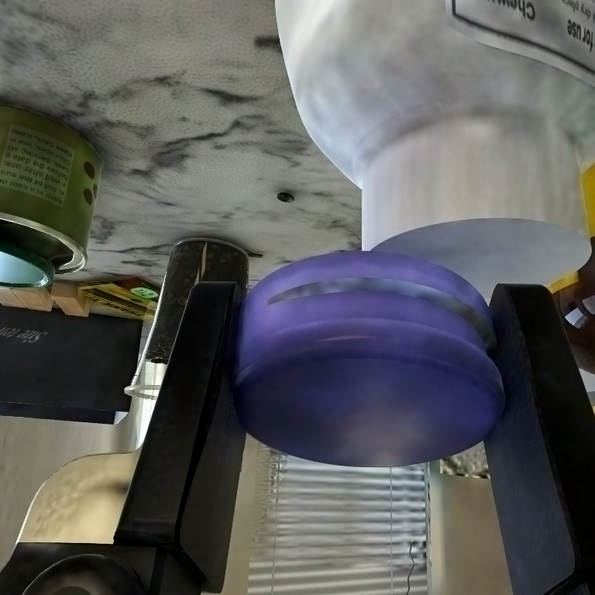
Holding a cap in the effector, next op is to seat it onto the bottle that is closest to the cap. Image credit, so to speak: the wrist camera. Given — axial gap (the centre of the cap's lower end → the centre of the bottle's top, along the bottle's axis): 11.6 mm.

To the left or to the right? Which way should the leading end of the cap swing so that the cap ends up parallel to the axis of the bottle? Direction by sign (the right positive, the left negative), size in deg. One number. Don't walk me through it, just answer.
3

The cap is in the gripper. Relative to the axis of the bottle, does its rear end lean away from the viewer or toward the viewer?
Toward

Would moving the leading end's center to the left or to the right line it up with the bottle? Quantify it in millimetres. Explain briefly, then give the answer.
Leading end at (361, 333), bottle at (469, 267)
Gap along the axis ≈ 11.6 mm
Pushed straight on, it lands at (362, 265)
Its miss has a component of 107.0 px to the left
Scale that way ≈ 6.24 px/mm
Offset = 107.0 / 6.24 = 17.1 mm
So: 17.1 mm right
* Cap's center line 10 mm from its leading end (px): (362, 390)
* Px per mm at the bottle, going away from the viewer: 2.3
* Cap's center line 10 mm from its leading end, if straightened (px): (361, 397)
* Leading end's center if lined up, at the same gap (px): (473, 336)
